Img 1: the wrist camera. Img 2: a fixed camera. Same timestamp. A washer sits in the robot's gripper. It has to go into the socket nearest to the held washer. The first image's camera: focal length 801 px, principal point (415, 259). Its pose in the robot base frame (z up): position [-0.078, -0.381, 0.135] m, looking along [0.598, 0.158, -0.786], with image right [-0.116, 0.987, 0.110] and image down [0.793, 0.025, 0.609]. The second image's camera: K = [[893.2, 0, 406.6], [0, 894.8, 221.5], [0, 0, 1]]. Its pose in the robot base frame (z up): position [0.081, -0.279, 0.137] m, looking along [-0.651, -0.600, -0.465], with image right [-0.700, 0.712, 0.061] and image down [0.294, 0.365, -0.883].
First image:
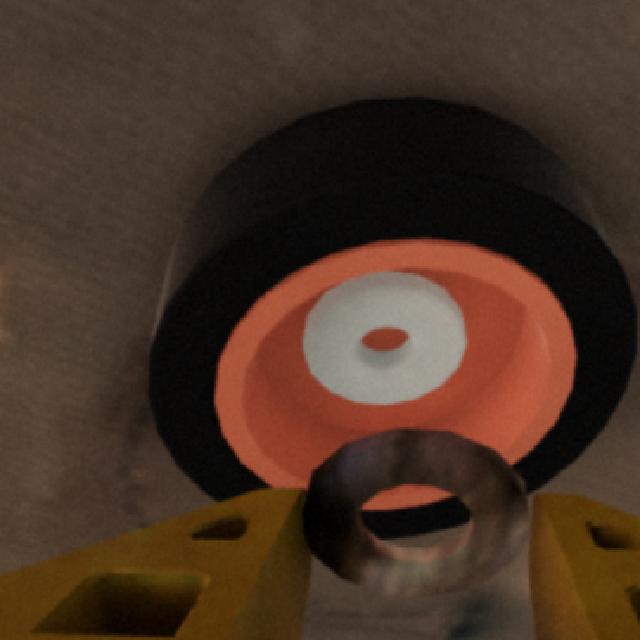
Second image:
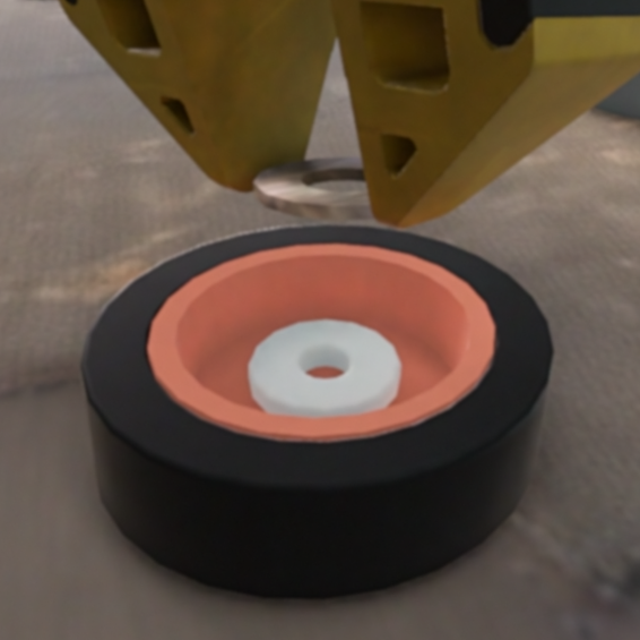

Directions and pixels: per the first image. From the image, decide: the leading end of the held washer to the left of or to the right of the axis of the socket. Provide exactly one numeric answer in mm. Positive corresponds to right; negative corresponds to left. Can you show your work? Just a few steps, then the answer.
Leading end at (415, 510), socket at (396, 395)
Gap along the axis ≈ 21.4 mm
Pushed straight in, it lands at (398, 377)
Its miss has a component of 3.8 px right
Scale that way ≈ 7.24 px/mm
Offset = 3.8 / 7.24 = 0.5 mm
Answer: +0.5
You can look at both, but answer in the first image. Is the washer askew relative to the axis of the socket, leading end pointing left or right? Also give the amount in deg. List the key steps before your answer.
Leading end at (415, 510)
10 mm back along its center line: (413, 586)
If it were straight, that would be at (425, 591)
The difference has a component of 11.8 px left
At about 9.46 px/mm, that's 11.8 / 9.46 = 1.2 mm
Its tail end leans asin(1.2 / 10) = 7° that way, so its leading end points right
Answer: 7° right
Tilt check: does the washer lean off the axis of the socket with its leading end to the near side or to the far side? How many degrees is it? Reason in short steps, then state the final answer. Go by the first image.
If it were straight, the washer would be seen about 55° from end-on
It's seen about 49° from end-on
Its tail end leans 55 - 49 = 6° to the near side, so its leading end points to the far side
Answer: 6° to the far side
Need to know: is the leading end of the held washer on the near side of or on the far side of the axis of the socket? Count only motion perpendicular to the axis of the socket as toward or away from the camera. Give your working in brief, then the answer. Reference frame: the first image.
The first image: leading end at (415, 510), socket at (396, 395)
The second image: leading end at (346, 192), socket at (325, 323)
Let g be the gap along the axis, d the offset away from the first image's camera, and s the offset to the right in the first image
s ≈ 0.5 mm
In the first image it looks 13.4 mm out along the axis: 0.74 g + 0.68 d = 13.4
In the second image it looks 19.0 mm out along the axis: 0.83 g - 0.45 d - 0.34 s = 19.0
Solving: g = 21.2 mm, d = -3.4 mm
Answer: near side
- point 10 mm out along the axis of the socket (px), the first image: (403, 452)
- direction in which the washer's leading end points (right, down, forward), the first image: [0.02, -0.53, 0.85]
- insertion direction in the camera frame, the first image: [-0.11, -0.61, 0.79]
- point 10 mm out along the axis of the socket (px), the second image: (326, 268)
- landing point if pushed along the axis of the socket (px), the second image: (342, 315)
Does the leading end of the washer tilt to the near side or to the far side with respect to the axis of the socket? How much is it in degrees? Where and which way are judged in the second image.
10° to the near side
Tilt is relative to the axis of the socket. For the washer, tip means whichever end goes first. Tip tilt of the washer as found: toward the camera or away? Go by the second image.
As found, the tip is tilted 10° toward the camera.
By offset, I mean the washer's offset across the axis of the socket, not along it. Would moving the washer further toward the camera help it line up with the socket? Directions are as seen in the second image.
Yes
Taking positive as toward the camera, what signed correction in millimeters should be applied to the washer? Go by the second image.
+2.5 mm
